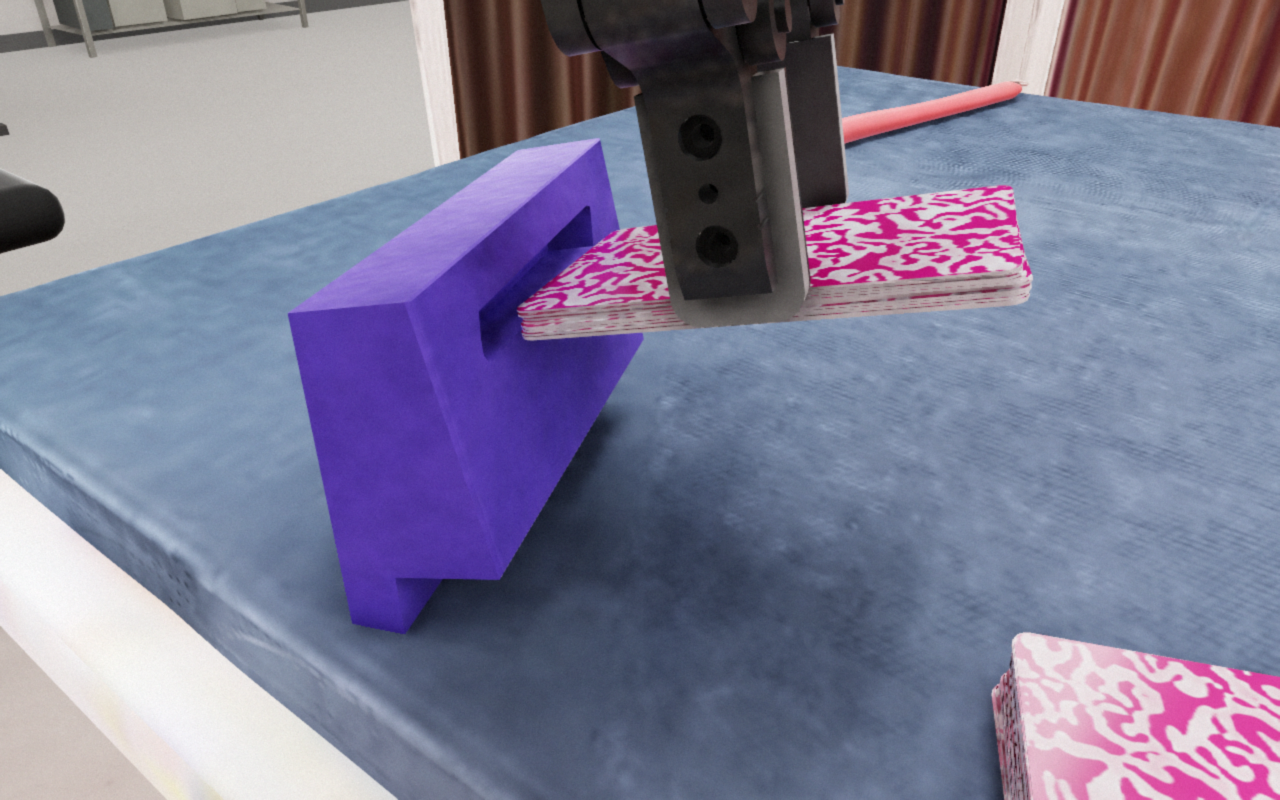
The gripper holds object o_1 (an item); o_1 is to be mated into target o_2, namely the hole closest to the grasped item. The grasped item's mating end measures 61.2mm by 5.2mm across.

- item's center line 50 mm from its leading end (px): (804, 254)
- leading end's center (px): (566, 278)
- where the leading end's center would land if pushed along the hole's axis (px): (550, 280)
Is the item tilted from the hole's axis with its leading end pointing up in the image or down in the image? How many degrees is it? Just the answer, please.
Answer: down, 0.1°
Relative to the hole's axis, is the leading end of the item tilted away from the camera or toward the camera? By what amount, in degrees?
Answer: away, 0.8°
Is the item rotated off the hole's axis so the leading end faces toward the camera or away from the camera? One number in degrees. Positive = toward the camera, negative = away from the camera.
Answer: -0.8
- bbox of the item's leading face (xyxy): [509, 231, 611, 338]
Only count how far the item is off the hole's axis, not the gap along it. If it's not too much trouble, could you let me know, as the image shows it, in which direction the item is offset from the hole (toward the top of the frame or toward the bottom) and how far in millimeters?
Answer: Toward the bottom of the frame, 1.5 mm
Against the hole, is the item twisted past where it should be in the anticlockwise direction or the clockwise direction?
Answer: clockwise
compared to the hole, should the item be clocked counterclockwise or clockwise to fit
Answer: counterclockwise
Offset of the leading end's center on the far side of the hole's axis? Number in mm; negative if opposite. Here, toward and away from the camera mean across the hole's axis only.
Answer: 2.5
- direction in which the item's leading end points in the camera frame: [-0.94, 0.05, 0.34]
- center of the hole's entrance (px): (544, 273)
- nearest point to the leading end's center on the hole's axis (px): (561, 271)
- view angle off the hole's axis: 65.5°
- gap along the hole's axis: 3.9 mm
